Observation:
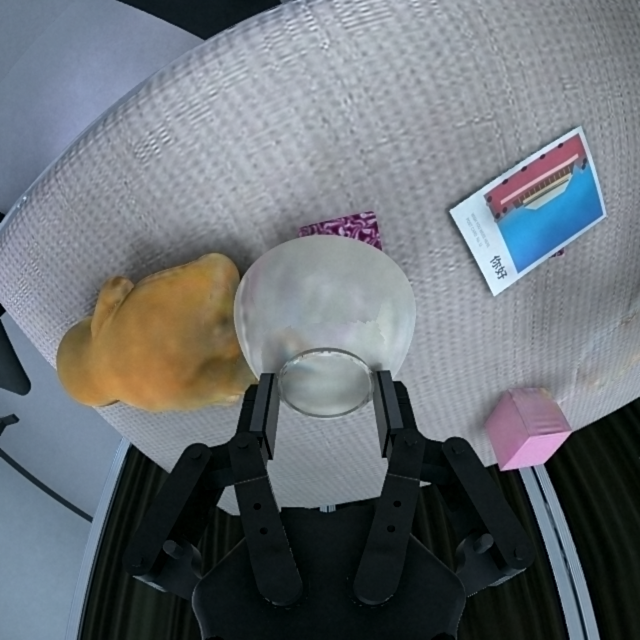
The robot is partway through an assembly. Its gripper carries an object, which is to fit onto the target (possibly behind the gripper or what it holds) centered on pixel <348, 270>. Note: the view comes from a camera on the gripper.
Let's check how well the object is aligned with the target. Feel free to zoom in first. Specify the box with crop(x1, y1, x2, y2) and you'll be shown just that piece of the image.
crop(140, 130, 420, 410)
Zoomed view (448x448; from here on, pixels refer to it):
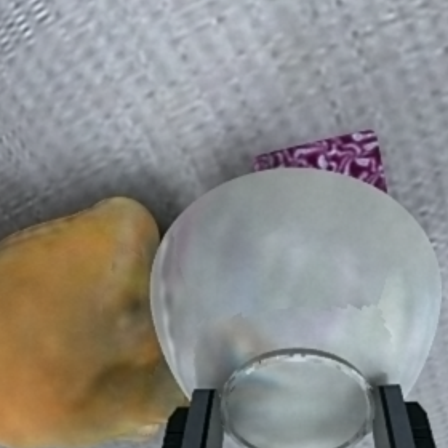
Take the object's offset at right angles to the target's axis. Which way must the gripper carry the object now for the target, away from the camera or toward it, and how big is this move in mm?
Toward the camera, 2.3 mm.
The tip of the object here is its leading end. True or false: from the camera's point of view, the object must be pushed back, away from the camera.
False
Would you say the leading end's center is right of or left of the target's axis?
Left
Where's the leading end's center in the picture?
x=295, y=305
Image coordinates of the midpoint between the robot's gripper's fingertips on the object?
x=297, y=418
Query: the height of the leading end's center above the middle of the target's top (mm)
62.6 mm
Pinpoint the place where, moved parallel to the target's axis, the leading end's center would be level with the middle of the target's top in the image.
x=294, y=231
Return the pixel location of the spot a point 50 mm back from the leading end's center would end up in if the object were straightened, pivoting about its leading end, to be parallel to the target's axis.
x=296, y=395
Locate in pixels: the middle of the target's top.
x=333, y=224
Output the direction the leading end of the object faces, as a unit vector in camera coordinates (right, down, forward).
[0.00, -0.56, 0.83]
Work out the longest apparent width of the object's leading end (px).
291 px
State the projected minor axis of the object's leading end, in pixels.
238 px
